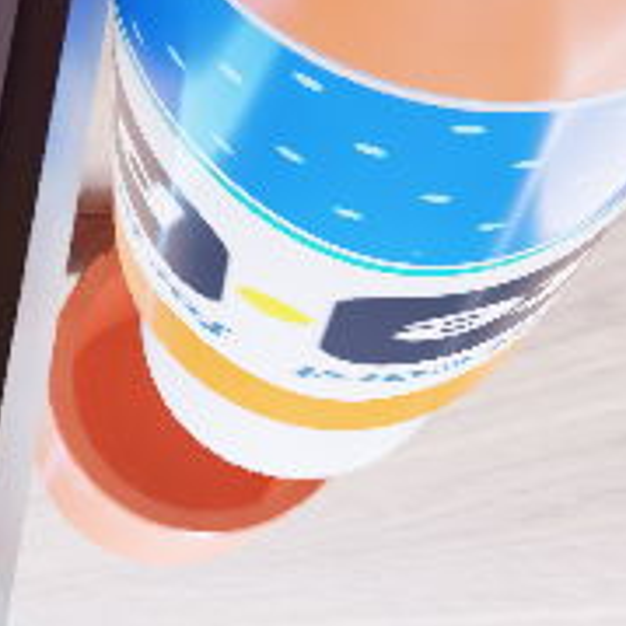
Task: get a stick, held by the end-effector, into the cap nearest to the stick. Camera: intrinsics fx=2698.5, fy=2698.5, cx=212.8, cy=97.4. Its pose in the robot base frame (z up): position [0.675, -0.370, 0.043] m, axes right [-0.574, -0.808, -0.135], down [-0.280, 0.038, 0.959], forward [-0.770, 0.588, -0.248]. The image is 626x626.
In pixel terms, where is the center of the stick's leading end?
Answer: (300, 319)
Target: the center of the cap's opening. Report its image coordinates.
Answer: (208, 373)
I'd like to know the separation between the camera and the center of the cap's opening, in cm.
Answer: 21.1 cm
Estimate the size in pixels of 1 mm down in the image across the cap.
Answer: 12.8
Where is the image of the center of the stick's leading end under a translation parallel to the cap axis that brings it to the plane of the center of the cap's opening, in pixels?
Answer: (237, 391)
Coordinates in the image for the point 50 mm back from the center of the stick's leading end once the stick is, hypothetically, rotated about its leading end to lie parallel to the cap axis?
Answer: (446, 151)
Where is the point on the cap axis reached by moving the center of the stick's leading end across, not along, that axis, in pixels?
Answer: (265, 298)
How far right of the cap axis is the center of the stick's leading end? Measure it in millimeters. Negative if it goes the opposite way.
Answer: 2.3
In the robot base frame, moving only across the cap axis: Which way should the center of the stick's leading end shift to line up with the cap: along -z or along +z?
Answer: -z
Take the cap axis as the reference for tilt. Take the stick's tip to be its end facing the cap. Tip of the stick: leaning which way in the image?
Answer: Right
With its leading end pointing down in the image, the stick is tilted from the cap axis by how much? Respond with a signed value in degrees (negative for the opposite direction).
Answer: 2
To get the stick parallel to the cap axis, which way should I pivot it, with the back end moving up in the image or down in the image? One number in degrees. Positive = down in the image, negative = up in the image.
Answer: 2
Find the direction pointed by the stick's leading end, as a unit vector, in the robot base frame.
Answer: [-0.80, 0.60, 0.02]
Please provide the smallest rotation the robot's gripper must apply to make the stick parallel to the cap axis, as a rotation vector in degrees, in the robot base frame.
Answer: [-1, -1, -4]
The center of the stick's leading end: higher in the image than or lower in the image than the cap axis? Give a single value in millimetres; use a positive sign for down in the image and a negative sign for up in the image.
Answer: 1.4
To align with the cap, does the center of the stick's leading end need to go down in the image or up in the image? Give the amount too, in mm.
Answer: Up, 1.4 mm
